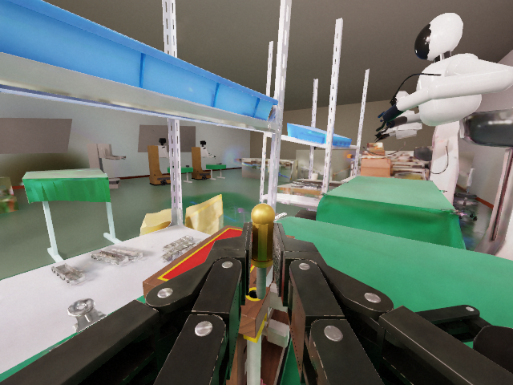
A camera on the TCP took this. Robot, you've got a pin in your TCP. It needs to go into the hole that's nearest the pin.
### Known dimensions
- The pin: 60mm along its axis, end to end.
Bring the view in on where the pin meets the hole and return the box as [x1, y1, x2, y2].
[210, 240, 310, 340]
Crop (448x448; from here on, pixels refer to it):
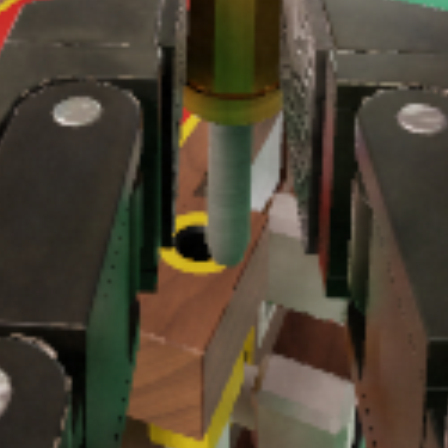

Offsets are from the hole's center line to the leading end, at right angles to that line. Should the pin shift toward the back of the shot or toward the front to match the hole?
Toward the back

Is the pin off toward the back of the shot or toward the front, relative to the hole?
Toward the front

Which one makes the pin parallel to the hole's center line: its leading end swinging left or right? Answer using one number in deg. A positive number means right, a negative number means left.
0

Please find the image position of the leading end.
[227, 258]

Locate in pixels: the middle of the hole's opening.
[199, 241]

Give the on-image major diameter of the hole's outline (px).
48 px

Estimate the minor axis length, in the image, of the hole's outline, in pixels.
33 px

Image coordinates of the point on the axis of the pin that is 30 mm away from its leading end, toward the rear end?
[232, 57]

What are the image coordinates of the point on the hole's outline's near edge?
[199, 259]

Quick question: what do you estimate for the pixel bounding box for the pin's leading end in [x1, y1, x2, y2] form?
[209, 246, 245, 271]

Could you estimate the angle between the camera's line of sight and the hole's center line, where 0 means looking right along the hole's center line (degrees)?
52°

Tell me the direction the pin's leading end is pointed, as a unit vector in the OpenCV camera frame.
[-0.02, 0.98, 0.17]

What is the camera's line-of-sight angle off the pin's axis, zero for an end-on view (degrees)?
53°

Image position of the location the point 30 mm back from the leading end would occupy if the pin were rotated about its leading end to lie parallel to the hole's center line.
[232, 60]

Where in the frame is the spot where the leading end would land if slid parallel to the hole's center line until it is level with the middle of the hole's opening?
[226, 287]
